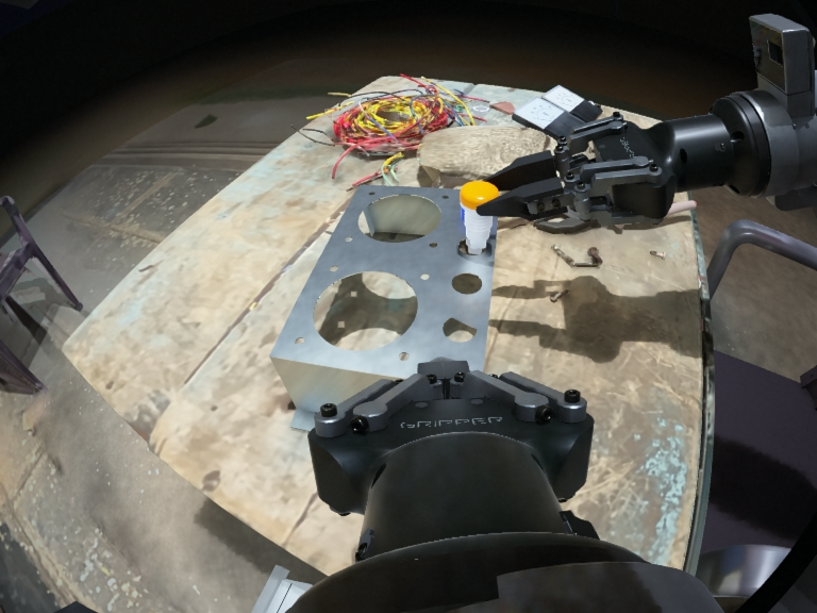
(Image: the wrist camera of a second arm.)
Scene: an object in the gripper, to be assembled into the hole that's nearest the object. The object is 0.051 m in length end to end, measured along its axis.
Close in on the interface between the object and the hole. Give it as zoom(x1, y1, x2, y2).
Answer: zoom(410, 170, 520, 280)
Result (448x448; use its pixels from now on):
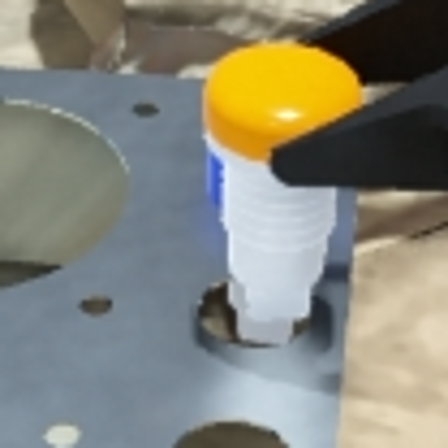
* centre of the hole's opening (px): [254, 310]
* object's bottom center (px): [274, 300]
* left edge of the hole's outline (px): [198, 307]
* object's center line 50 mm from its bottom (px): [284, 74]
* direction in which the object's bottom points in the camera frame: [0.08, 0.65, 0.75]
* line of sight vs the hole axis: 51°
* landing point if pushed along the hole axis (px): [273, 312]
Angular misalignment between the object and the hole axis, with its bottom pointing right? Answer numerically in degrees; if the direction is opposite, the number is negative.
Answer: 0
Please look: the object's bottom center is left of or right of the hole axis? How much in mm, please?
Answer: right, 3.6 mm
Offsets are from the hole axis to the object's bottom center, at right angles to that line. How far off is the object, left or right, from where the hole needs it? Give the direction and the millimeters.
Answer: 3.6 mm right
